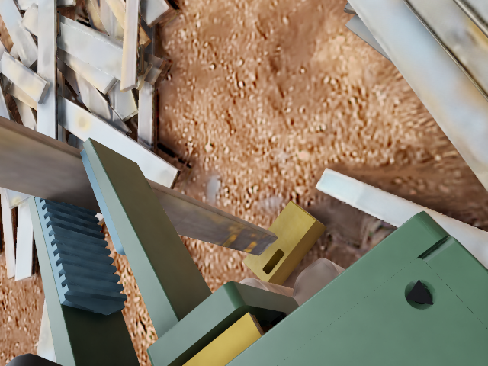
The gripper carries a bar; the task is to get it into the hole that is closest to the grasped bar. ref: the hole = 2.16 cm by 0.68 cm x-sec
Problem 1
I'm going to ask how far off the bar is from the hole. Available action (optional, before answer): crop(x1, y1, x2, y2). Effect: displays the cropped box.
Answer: crop(210, 180, 320, 290)
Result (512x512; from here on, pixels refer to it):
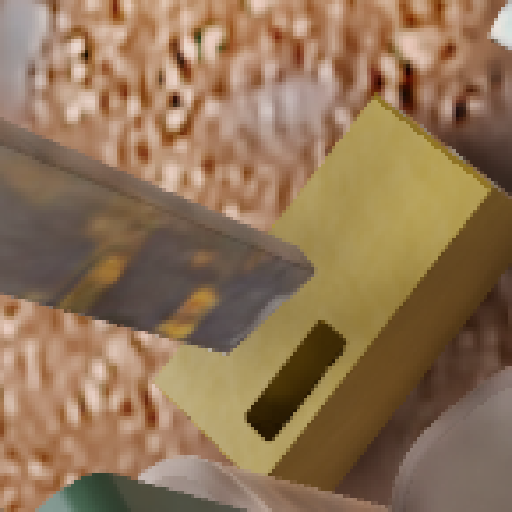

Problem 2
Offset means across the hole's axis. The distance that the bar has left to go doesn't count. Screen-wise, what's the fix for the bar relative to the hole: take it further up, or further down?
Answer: Take it further down on the screen.

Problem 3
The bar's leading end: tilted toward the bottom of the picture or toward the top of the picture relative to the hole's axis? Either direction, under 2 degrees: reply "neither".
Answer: neither

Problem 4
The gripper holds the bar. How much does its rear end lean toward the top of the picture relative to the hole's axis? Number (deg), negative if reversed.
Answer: -1.0

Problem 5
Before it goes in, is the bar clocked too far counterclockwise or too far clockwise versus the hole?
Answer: clockwise

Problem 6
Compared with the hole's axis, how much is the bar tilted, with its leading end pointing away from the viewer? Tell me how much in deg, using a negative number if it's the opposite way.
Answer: 1.7

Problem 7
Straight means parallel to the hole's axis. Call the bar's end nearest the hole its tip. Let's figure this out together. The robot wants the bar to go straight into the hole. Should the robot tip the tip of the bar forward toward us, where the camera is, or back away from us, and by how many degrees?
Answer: Forward toward us, 1.7 degrees.

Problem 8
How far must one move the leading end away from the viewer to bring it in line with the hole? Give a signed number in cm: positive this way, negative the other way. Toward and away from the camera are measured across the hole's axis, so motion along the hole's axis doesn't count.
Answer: -0.5

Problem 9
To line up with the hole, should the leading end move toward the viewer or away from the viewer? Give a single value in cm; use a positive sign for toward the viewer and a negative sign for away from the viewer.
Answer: 0.5
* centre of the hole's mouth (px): (295, 380)
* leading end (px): (260, 300)
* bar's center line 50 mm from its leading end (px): (124, 253)
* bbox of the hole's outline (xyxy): [242, 316, 349, 445]
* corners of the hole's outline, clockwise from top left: (320, 316), (349, 342), (269, 445), (242, 417)
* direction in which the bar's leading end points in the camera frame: [0.43, 0.27, 0.86]
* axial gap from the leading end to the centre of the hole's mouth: 1.1 cm
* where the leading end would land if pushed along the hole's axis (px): (287, 310)
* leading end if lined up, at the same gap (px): (269, 372)
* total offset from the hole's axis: 1.2 cm
